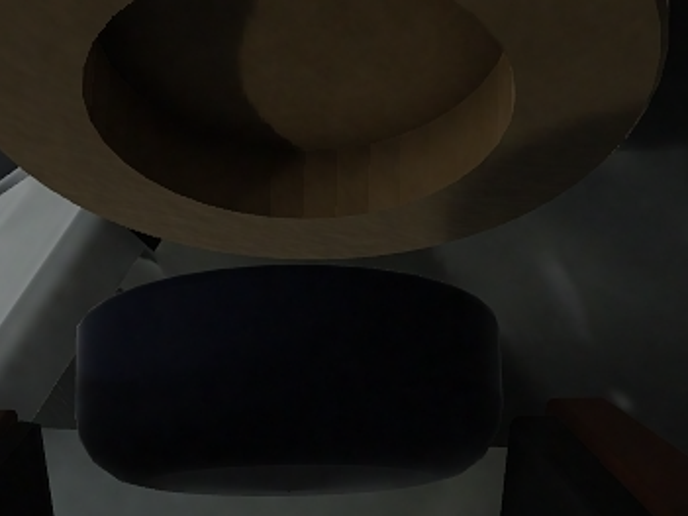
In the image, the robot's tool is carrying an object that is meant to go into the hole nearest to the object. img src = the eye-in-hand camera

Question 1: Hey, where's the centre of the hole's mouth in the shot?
[296, 120]
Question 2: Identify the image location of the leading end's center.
[286, 334]
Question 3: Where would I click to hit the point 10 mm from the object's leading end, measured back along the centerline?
[288, 454]
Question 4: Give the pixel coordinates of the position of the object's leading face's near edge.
[290, 258]
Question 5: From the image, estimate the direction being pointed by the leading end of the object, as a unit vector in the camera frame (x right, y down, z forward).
[-0.02, -0.99, 0.12]
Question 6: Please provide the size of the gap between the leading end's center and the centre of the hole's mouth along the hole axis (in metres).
0.0182 m
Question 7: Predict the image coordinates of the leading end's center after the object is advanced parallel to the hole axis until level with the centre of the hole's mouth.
[294, 132]
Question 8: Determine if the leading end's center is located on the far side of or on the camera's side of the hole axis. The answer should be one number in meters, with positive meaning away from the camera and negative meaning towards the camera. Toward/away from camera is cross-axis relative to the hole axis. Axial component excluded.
+0.0019
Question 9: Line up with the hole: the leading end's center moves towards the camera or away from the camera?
towards
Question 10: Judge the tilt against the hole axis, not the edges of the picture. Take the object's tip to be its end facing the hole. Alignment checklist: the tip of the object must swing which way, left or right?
right
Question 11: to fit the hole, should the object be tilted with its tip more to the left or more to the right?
right
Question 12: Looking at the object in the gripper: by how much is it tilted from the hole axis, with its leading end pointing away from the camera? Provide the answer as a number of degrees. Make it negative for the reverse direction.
-3
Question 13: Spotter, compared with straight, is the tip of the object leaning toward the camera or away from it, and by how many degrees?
Toward the camera, 3°
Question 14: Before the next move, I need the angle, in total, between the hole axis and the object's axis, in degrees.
4°
